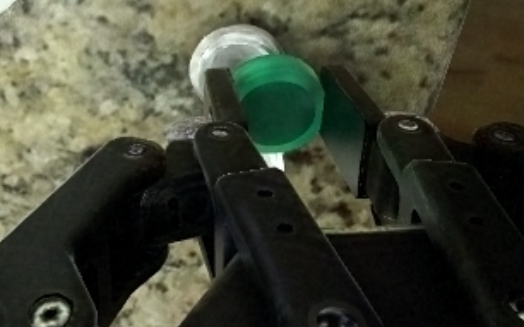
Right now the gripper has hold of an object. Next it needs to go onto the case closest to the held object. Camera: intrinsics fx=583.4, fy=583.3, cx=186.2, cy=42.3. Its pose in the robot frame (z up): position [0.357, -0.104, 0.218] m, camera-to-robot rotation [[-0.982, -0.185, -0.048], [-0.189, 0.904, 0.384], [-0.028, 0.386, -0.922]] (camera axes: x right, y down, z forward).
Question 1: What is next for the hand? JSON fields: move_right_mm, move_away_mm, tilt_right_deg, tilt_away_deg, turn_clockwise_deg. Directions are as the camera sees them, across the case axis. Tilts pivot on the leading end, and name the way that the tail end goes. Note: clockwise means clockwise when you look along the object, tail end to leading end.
{"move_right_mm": -8.2, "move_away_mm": -3.7, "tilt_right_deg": -3, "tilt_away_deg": -8, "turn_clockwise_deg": 0}

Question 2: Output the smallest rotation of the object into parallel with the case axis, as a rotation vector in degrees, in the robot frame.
[6, 6, 0]

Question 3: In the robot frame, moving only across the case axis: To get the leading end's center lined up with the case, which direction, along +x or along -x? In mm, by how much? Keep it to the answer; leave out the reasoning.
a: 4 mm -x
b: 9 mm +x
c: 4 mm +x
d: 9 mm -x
b

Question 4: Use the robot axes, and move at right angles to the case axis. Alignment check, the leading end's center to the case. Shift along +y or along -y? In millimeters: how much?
0 mm
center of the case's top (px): [240, 79]
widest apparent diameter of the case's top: 85 px
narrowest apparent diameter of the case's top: 76 px
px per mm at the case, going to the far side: 2.8
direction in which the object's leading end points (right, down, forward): [-0.06, -0.50, 0.86]
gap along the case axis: 7 mm
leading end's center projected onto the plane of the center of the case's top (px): [267, 85]
